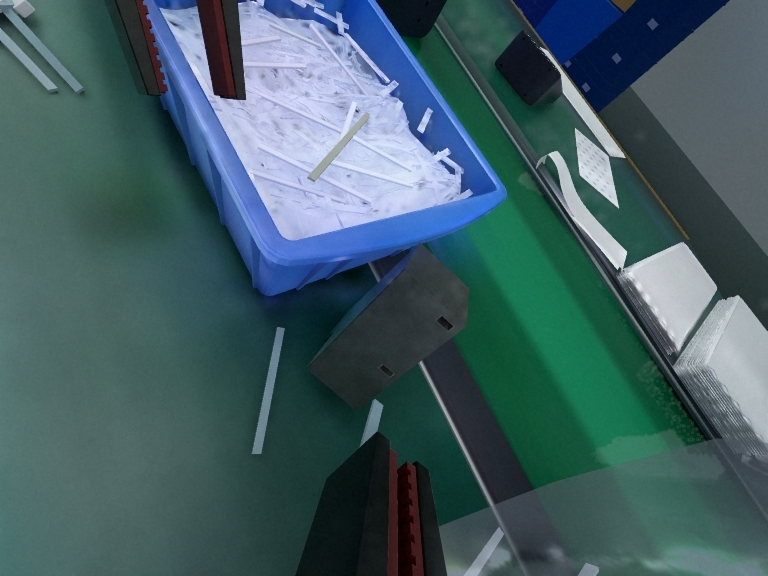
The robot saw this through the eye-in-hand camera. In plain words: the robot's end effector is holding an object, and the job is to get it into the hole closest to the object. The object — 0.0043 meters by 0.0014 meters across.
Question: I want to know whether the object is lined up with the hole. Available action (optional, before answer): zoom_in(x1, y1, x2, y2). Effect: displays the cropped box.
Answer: zoom_in(310, 340, 430, 460)
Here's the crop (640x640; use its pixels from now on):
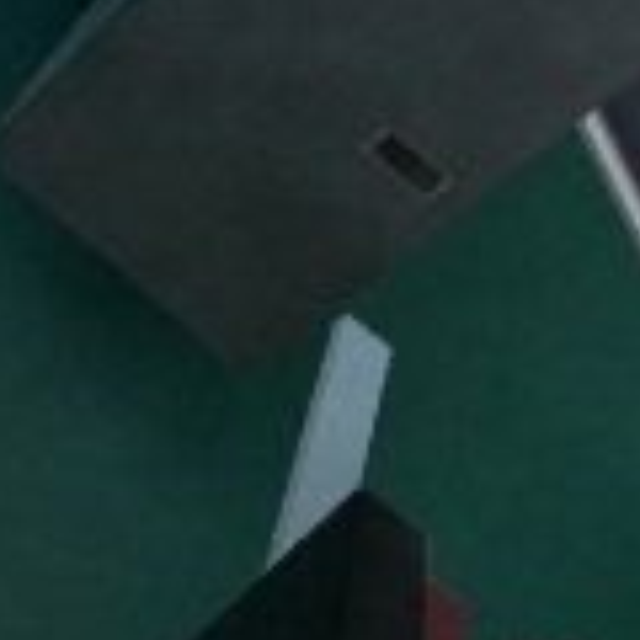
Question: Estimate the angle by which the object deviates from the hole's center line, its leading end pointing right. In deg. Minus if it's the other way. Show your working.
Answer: Leading end at (362, 335)
10 mm back along its center line: (332, 450)
If it were straight, that would be at (320, 444)
The difference has a component of 13.6 px right
At about 15.13 px/mm, that's 13.6 / 15.13 = 0.9 mm
Its tail end leans asin(0.9 / 10) = 5° that way, so its leading end points left
Answer: -5
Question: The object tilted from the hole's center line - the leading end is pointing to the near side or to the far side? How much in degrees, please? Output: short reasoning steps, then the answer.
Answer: Leading end at (362, 335)
10 mm back along its center line: (332, 450)
If it were straight, that would be at (320, 444)
The difference has a component of 1.0 px to the far side
At about 10.29 px/mm, that's 1.0 / 10.29 = 0.1 mm
Its tail end leans asin(0.1 / 10) = 1° that way, so its leading end points to the near side
Answer: Near side, 1 degree
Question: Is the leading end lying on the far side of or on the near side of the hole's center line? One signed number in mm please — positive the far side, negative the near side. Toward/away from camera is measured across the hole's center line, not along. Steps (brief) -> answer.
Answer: Leading end at (362, 335), hole at (407, 164)
Gap along the axis ≈ 18.4 mm
Pushed straight in, it lands at (426, 172)
Its miss has a component of 0.4 px to the far side
Scale that way ≈ 9.4 px/mm
Offset = 0.4 / 9.4 = 0.0 mm
Answer: 0.0
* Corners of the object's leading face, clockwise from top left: (334, 322), (346, 313), (391, 348), (378, 357)
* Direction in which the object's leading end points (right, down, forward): [0.18, -0.44, 0.88]
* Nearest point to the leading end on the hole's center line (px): (341, 326)
